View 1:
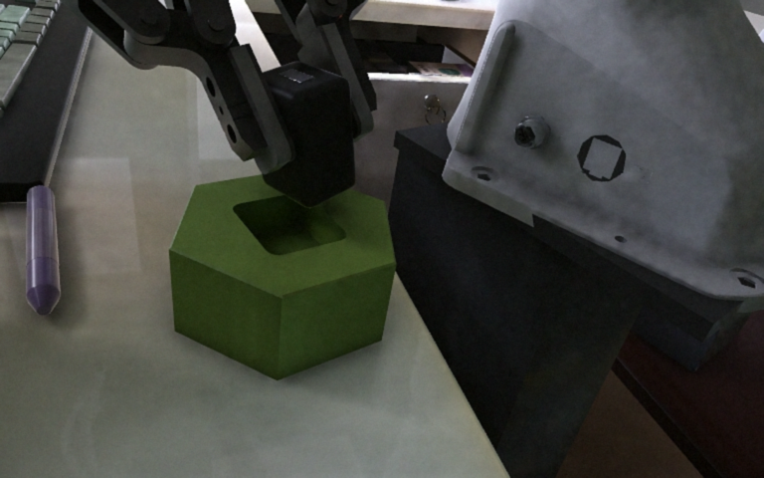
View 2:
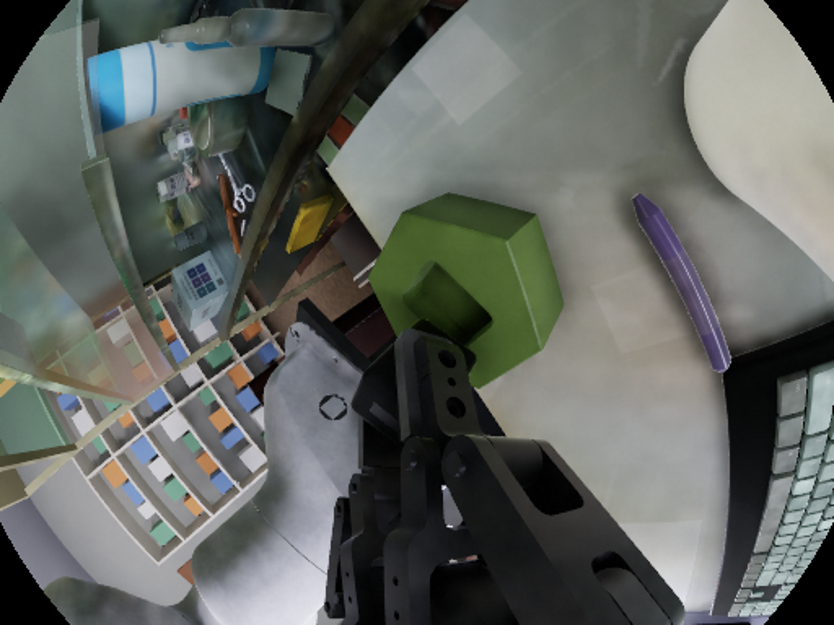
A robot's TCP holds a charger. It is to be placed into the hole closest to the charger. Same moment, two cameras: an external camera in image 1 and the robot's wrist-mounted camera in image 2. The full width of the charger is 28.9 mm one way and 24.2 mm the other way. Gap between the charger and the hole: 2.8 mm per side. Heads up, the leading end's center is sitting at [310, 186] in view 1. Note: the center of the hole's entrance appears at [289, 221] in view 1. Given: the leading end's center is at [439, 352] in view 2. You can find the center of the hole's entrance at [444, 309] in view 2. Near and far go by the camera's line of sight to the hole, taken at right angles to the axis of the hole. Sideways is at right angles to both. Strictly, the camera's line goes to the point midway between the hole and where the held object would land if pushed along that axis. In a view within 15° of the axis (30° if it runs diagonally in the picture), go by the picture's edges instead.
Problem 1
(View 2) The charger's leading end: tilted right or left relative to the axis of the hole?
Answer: left

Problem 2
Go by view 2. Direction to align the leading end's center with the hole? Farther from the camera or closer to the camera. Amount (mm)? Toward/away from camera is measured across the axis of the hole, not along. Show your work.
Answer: View 2: leading end at [439, 352], hole at [444, 309]
View 1: leading end at [310, 186], hole at [289, 221]
Let g be the gap along the axis, d the offset away from view 2's camera, and s the offset to the right in view 2
s ≈ 10.9 mm
In view 2 it looks 13.4 mm out along the axis: 0.71 g + 0.7 d - 0.04 s = 13.4
In view 1 it looks 6.7 mm across the axis (right is positive): 0.87 d - 0.49 s = 6.7
Solving: g = 5.8 mm, d = 13.8 mm
Answer: closer, 13.8 mm

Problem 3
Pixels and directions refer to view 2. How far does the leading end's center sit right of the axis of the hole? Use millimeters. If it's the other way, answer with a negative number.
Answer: 10.9

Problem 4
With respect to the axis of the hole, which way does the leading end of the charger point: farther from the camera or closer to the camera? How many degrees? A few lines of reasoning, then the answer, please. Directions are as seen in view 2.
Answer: If it were straight, the charger would be seen about 51° from end-on
It's seen about 41° from end-on
Its back end leans 51 - 41 = 10° closer to the camera, so its leading end points farther from the camera
Answer: farther, 10 degrees

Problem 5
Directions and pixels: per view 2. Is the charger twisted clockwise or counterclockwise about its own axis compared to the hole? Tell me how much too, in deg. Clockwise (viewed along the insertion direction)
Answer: counterclockwise, 10 degrees
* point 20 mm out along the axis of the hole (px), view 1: [292, 169]
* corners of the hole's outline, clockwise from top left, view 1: [228, 205], [303, 191], [351, 237], [272, 257]
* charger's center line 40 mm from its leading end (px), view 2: [389, 414]
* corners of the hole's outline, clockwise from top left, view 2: [430, 255], [497, 321], [455, 356], [399, 299]
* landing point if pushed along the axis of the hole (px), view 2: [446, 344]
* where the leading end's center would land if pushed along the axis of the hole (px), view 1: [309, 199]

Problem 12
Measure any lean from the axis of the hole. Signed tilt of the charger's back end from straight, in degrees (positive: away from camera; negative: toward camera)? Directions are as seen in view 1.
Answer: -3°

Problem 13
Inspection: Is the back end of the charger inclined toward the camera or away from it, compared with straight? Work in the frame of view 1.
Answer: The back end is inclined 3° toward the camera.
